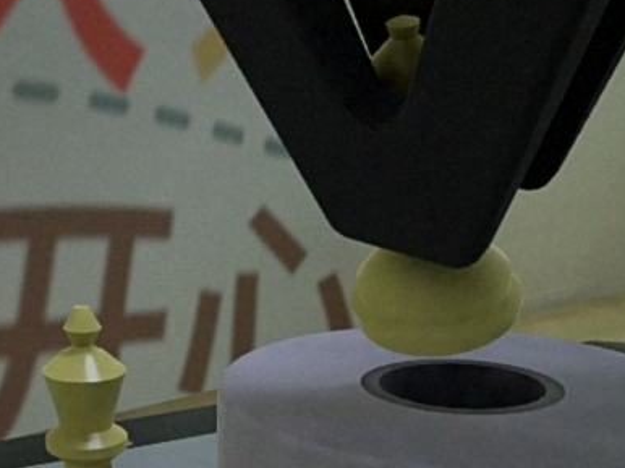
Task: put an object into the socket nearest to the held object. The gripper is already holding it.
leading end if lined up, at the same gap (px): (464,297)
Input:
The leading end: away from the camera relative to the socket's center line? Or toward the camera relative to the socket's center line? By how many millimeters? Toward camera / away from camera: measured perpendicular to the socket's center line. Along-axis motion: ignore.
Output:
toward, 6 mm
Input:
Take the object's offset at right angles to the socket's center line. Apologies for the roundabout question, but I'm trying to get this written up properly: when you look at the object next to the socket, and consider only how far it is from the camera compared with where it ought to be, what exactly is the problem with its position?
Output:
It's too close to the camera
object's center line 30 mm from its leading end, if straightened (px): (447,5)
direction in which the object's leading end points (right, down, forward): [0.16, 0.85, 0.50]
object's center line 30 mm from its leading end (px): (415,31)
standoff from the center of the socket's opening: 9 mm
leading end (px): (437,308)
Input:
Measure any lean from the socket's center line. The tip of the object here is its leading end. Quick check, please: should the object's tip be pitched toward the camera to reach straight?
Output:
Yes
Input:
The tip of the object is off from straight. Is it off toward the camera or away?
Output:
away
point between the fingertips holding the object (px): (445,211)
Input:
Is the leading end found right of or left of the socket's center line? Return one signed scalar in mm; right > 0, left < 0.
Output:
-3
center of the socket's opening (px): (461,384)
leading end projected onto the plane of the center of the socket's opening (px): (434,398)
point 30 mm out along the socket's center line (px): (472,100)
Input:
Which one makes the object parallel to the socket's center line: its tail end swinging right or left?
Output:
right
